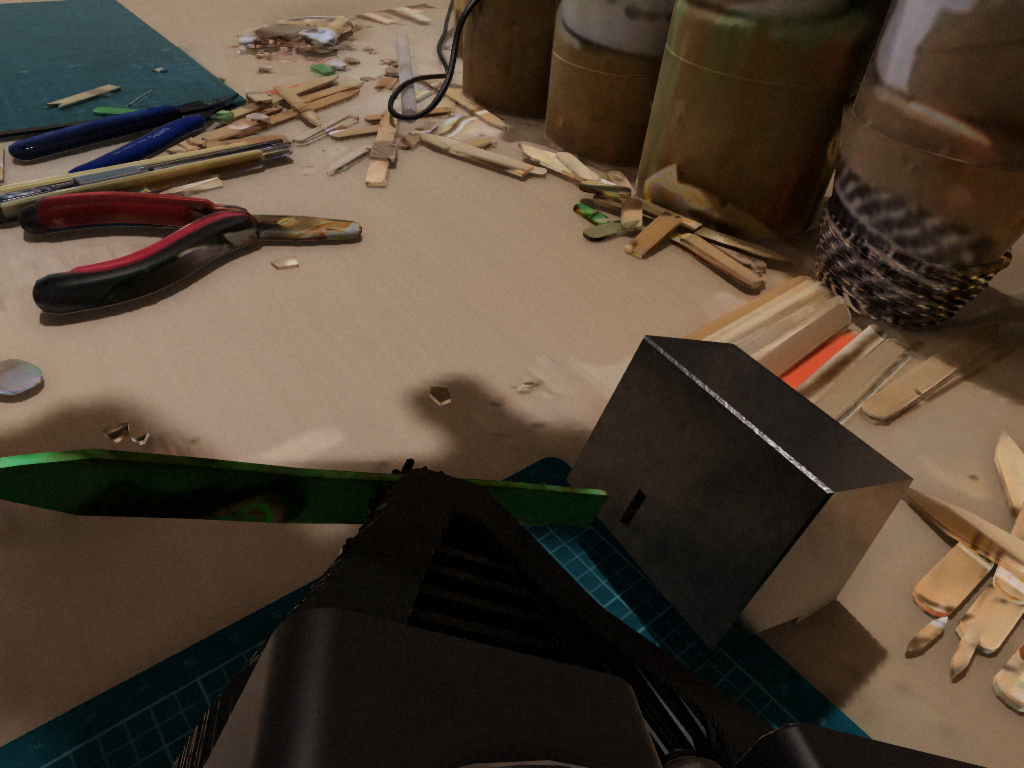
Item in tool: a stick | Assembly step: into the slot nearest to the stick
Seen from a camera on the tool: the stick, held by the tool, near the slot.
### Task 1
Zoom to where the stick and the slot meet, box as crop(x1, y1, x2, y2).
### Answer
crop(460, 400, 750, 690)
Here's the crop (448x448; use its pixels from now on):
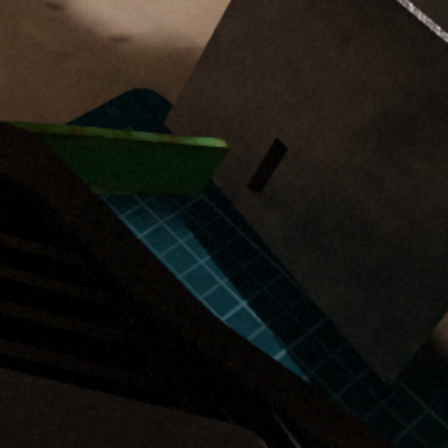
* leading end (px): (213, 168)
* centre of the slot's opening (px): (266, 168)
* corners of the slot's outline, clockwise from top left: (276, 136), (288, 148), (257, 198), (246, 186)
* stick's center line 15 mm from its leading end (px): (138, 164)
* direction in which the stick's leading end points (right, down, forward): [0.74, 0.15, 0.65]
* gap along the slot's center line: 16.5 mm
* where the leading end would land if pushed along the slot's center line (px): (288, 158)
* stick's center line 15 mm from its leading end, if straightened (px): (135, 179)
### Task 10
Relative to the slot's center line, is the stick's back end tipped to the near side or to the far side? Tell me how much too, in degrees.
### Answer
near side, 3°
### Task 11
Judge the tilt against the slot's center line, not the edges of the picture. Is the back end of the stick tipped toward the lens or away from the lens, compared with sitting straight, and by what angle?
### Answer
Toward the lens, 3°
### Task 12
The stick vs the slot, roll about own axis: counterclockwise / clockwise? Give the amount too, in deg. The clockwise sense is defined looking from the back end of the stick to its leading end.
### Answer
counterclockwise, 1°
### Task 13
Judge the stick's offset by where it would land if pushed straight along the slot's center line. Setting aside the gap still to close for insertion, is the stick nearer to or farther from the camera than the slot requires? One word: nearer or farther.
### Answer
nearer
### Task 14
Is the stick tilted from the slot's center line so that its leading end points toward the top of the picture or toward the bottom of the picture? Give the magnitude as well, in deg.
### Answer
down, 7°
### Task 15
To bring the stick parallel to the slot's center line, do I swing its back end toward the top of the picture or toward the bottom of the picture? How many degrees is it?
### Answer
down, 7°
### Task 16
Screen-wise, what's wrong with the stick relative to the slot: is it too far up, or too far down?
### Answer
It's too far up on the screen.
